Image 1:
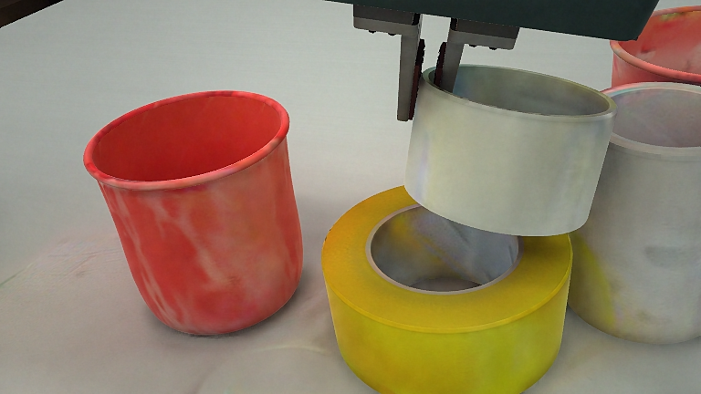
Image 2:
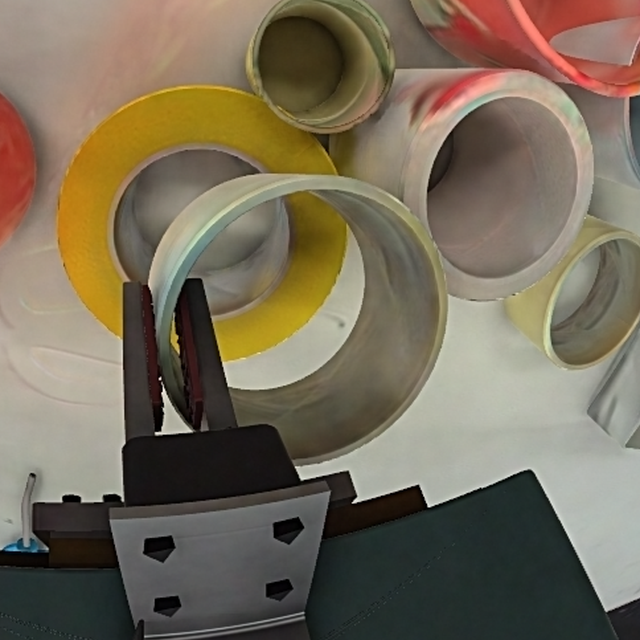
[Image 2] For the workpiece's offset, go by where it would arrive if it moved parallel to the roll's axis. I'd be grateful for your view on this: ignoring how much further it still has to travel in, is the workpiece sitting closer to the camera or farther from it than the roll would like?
farther
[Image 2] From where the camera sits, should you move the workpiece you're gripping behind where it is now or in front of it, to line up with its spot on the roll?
In front
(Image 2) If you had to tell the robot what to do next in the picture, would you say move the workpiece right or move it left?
I'd say move it left.
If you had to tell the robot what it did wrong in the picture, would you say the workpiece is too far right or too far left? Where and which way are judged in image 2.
I'd say it's too far right.
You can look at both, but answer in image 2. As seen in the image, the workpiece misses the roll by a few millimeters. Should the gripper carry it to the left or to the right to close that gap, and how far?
To the left, 26.3 mm
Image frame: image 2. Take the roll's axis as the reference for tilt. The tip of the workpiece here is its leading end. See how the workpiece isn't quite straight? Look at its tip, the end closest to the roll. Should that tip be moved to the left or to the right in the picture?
Right
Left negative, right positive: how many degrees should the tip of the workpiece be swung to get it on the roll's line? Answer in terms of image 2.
11°
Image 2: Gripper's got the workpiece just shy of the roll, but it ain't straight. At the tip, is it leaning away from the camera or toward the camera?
Away
